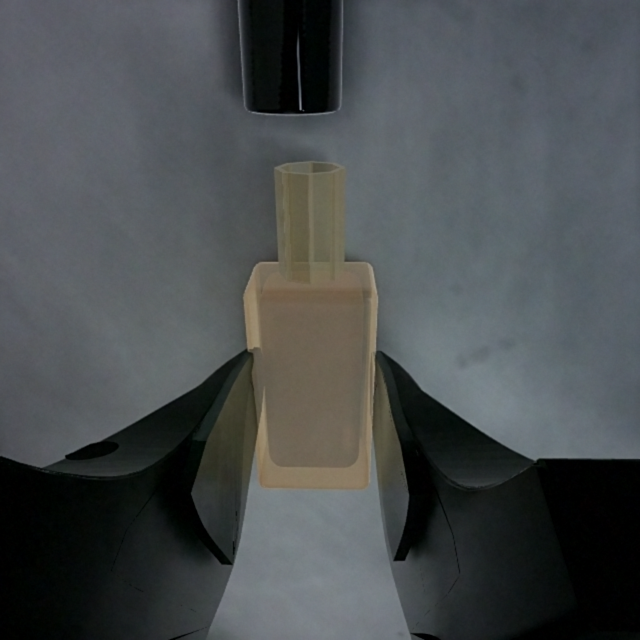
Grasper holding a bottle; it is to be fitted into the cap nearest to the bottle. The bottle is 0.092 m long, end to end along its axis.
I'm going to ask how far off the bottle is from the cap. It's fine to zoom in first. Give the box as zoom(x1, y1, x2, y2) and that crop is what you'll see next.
zoom(150, 70, 460, 380)
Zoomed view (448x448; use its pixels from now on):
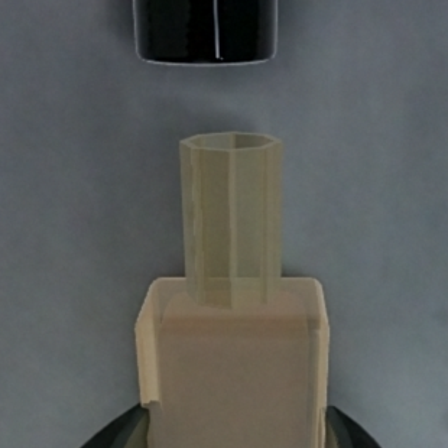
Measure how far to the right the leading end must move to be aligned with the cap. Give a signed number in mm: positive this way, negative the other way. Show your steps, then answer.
Leading end at [230, 140], cap at [206, 58]
Gap along the axis ≈ 12.5 mm
Pushed straight in, it lands at [230, 58]
Its miss has a component of 23.5 px to the right
Scale that way ≈ 6.46 px/mm
Offset = 23.5 / 6.46 = 3.6 mm
Answer: -3.6
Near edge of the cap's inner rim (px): [206, 65]
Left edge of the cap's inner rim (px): [147, 59]
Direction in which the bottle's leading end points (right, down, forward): [-0.01, -0.89, -0.45]
